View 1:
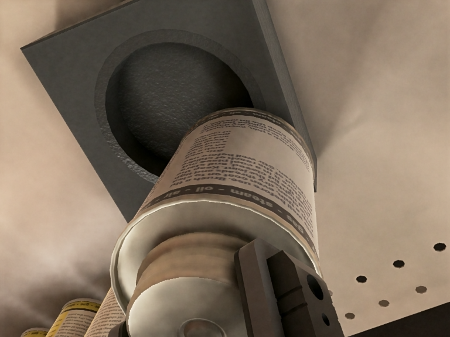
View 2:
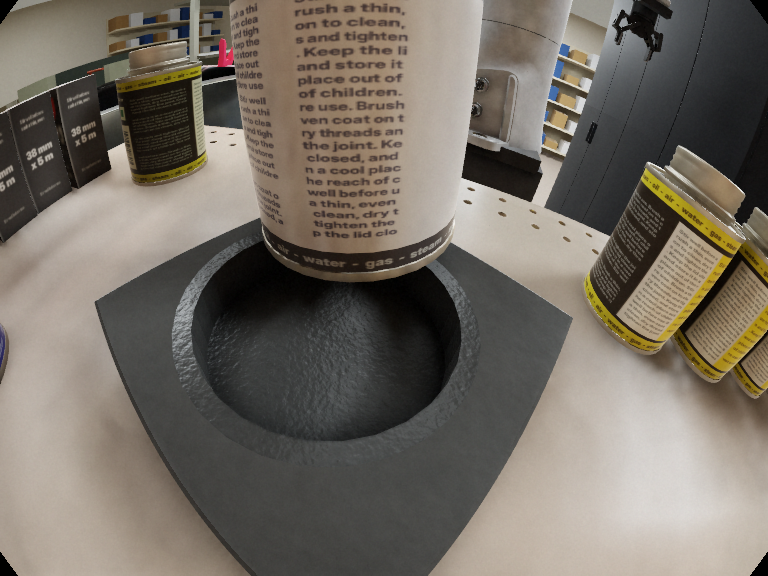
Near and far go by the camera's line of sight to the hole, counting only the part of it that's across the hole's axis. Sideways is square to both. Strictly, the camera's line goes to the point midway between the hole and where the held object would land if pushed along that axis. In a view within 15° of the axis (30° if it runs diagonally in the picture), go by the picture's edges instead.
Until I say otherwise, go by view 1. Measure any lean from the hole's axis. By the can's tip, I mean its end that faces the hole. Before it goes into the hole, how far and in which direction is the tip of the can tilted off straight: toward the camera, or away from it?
7° away from the camera

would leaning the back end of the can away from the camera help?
yes

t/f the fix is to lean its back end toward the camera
false

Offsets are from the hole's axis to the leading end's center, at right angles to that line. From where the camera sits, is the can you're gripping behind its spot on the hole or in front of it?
Behind

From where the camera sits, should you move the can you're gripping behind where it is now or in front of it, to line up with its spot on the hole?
In front

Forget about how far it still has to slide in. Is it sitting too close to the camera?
No

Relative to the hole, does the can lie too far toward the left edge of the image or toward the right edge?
It lies too far toward the right edge.

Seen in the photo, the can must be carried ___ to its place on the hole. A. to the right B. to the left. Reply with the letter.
B

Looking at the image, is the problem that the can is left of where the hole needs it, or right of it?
It's right of it.
